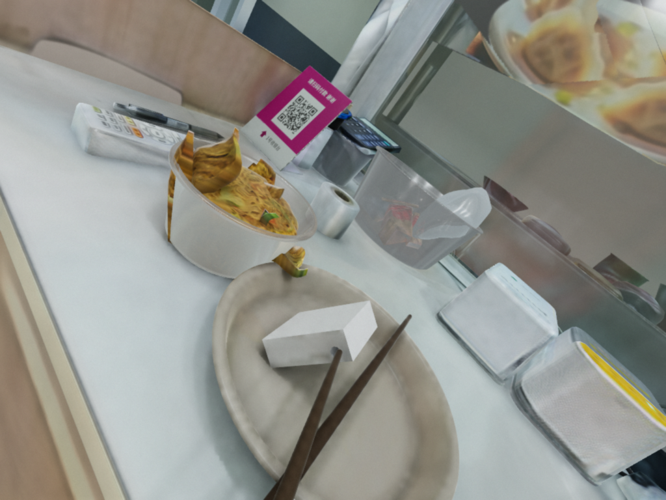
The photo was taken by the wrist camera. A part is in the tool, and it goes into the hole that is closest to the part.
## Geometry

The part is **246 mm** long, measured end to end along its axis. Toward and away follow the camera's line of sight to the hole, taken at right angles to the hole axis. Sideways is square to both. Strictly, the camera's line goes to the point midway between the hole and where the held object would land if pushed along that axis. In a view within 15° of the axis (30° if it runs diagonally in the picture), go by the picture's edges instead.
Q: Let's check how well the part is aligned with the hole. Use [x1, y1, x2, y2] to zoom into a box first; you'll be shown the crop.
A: [280, 300, 380, 400]
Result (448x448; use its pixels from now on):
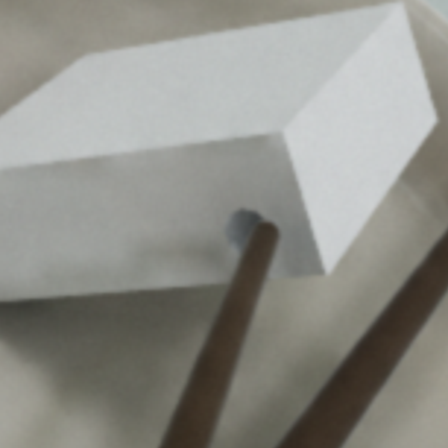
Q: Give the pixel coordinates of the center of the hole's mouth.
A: [248, 233]
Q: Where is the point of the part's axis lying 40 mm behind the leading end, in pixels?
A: [195, 421]
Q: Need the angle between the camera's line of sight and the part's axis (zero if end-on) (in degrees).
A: 31°
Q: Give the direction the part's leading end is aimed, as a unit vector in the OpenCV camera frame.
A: [0.21, -0.20, 0.96]
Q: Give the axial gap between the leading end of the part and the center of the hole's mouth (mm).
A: 2 mm
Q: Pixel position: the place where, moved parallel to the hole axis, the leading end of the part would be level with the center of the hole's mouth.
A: [273, 223]
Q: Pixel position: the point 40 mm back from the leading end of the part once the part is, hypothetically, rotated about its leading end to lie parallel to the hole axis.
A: [120, 407]
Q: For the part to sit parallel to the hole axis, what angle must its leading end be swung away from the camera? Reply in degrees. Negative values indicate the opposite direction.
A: -7
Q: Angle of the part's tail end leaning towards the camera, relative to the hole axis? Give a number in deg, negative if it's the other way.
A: 7
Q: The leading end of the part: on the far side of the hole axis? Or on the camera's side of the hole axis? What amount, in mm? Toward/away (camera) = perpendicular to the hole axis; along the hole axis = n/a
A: Camera's side, 4 mm
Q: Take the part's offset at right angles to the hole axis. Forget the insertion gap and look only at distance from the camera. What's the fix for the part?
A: Move it away from the camera.
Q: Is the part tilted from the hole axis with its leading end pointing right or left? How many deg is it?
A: Left, 10°
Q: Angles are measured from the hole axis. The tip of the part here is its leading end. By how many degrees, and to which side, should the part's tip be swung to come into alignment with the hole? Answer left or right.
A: 10 degrees, right
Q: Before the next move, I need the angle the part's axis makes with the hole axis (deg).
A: 12°
